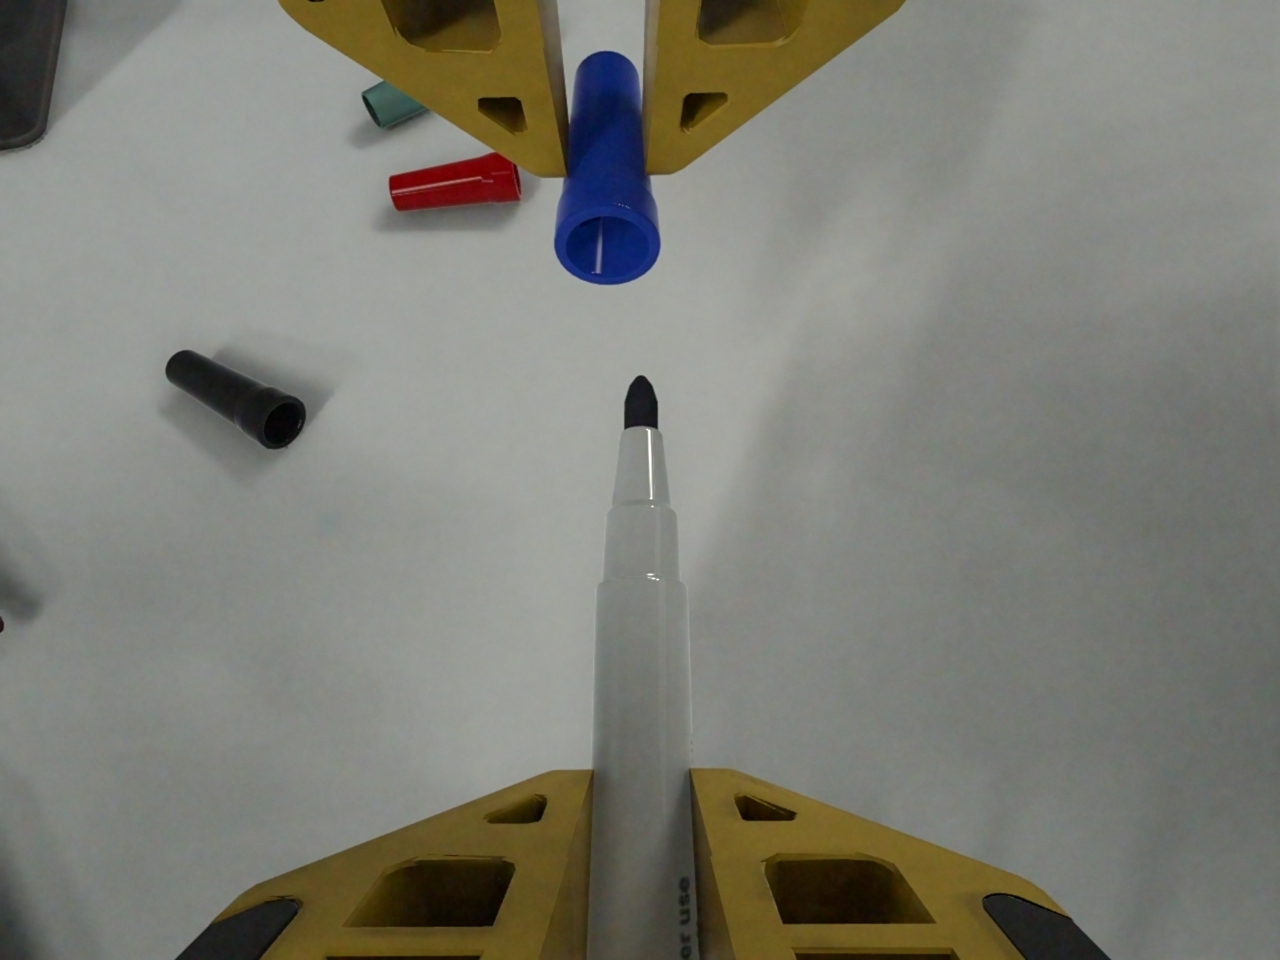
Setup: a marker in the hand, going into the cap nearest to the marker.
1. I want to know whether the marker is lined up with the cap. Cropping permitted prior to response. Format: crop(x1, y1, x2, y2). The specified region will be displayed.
crop(370, 100, 920, 650)
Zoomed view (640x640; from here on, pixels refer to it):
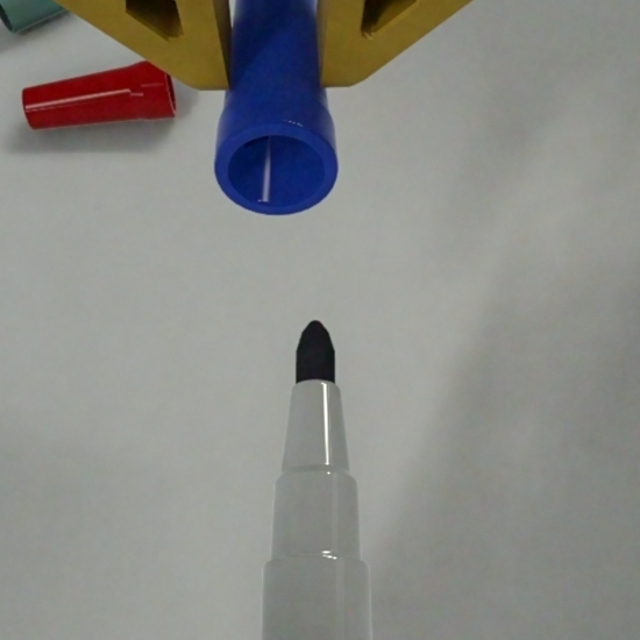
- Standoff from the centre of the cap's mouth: 12 mm
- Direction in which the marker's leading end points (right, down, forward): [0.00, -0.94, 0.35]

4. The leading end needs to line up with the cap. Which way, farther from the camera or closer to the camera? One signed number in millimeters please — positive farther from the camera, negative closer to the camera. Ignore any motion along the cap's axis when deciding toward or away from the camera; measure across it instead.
-12

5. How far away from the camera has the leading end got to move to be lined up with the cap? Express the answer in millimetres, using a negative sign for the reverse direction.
-12

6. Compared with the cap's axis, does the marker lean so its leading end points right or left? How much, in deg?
Right, 1.1°

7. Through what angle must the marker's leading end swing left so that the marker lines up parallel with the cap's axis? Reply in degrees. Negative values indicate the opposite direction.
1.1

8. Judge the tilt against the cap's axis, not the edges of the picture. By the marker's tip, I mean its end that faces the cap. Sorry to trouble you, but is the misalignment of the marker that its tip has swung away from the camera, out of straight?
No

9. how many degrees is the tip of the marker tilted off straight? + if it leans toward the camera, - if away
+8.6°
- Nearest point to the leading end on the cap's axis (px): [276, 254]
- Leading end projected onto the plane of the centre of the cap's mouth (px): [313, 245]
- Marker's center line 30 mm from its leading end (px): [316, 575]
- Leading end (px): [315, 321]
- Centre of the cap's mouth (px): [276, 173]
